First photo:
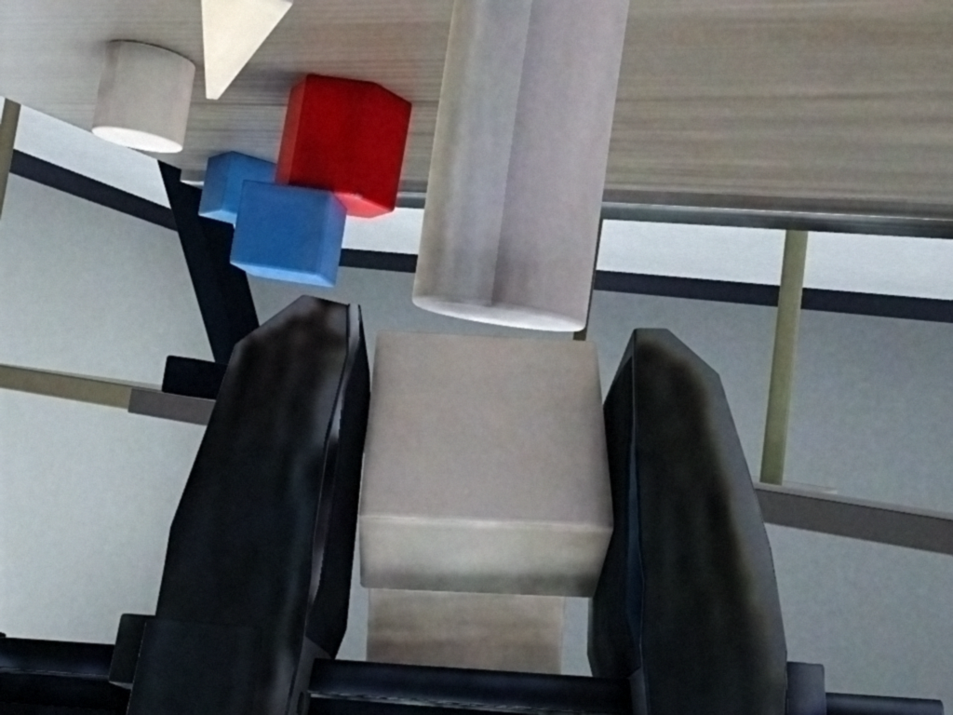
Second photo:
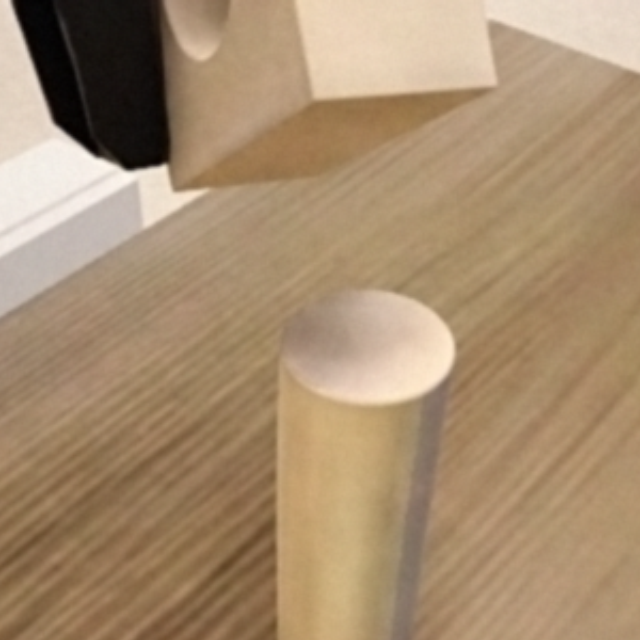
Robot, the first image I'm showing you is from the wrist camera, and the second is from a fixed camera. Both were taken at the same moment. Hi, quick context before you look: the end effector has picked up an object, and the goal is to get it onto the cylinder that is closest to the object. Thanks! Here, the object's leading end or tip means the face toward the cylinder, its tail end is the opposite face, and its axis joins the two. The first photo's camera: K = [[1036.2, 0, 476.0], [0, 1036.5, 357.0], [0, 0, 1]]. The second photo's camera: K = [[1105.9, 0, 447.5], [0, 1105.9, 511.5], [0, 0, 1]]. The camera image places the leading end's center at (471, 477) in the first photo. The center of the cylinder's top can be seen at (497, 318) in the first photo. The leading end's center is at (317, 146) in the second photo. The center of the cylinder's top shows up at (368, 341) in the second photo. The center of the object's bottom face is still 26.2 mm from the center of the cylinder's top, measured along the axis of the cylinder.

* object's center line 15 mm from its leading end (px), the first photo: (470, 562)
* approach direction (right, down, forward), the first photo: [0.15, -0.99, 0.06]
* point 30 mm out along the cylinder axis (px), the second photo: (379, 180)
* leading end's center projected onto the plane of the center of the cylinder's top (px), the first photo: (497, 306)
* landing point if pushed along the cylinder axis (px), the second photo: (314, 283)
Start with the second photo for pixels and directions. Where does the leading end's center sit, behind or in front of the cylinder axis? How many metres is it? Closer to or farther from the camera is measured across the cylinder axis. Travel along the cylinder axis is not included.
0.0150 m behind
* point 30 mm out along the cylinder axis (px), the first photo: (471, 494)
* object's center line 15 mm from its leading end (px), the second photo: (297, 47)
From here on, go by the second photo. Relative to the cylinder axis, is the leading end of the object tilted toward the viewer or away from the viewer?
toward
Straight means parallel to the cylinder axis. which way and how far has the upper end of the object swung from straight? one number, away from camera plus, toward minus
+38°
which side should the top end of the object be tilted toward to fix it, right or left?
right
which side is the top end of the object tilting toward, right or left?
left
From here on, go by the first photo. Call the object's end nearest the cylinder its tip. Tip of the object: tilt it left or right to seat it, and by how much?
Right by 6°
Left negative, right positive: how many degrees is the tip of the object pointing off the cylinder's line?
-6°
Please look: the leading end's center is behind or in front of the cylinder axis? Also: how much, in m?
0.0178 m in front
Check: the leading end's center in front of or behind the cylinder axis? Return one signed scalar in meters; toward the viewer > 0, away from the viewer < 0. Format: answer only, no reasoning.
0.0178
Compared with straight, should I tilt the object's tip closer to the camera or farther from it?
Closer to the camera.
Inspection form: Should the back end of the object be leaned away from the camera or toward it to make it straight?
The back end should be leaned 40° away from the camera.
